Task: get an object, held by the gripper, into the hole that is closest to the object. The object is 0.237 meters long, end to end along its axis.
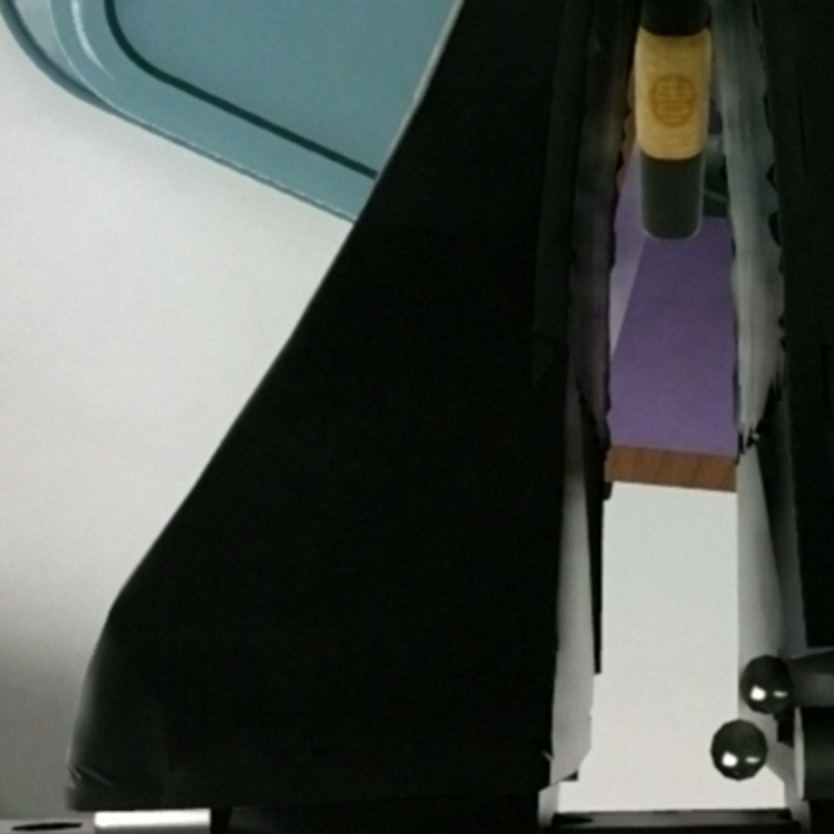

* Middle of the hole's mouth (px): (736, 169)
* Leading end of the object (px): (671, 217)
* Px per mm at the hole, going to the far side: 5.2
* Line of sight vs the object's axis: 31°
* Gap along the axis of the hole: 0.0027 m
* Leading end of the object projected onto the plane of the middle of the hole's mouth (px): (665, 235)
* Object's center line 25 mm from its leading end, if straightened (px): (724, 36)
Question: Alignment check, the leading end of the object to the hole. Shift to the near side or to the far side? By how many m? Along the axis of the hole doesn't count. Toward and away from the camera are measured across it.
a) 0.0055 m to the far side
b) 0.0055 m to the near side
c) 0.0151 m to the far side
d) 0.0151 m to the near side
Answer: c
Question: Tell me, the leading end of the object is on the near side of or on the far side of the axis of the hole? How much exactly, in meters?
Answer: Near side, 0.0151 m
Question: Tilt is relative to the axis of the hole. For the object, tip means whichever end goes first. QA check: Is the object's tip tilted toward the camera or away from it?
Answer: The tip is tilted 20° away from the camera.
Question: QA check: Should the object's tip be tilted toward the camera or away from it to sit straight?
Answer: The tip should be tilted 20° toward the camera.
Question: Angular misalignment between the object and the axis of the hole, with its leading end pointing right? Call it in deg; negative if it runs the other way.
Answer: 7
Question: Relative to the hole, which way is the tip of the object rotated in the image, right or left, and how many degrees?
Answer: Right, 7 degrees
